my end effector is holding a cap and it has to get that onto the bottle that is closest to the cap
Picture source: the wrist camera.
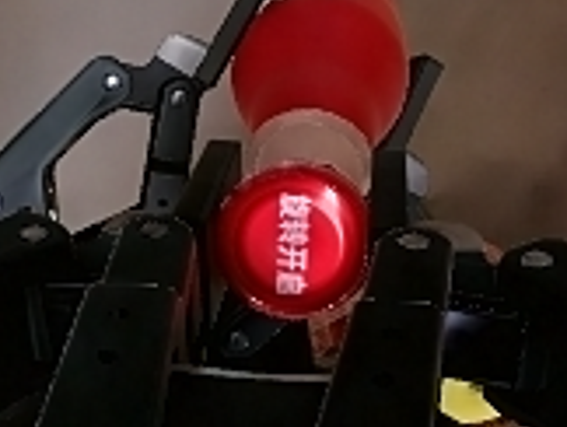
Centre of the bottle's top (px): (304, 208)
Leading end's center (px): (300, 231)
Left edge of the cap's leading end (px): (228, 220)
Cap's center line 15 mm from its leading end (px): (294, 241)
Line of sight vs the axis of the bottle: 32 degrees
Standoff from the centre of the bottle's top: 9.1 mm
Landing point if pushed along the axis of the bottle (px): (303, 208)
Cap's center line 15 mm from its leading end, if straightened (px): (294, 276)
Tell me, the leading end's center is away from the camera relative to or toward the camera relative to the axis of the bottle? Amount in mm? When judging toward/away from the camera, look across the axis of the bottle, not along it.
Toward, 0.1 mm
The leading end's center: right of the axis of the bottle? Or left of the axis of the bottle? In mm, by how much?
Left, 0.1 mm
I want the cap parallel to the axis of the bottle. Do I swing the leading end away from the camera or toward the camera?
Toward
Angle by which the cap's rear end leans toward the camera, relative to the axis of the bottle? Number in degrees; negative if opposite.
+26
